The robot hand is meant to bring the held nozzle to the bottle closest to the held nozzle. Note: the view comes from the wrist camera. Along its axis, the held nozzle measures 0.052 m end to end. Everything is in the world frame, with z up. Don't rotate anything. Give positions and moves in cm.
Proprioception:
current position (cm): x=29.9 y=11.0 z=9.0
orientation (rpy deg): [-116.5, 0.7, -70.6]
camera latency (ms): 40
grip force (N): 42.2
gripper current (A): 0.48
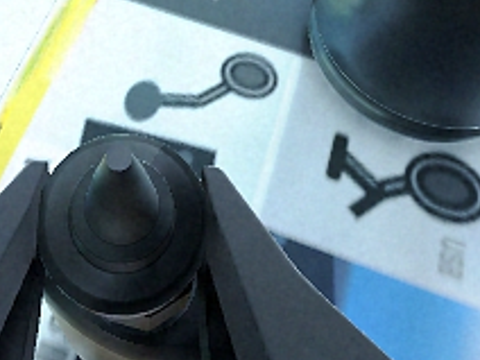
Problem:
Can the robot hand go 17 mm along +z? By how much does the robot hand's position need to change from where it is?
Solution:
x=0.0 y=0.0 z=1.7
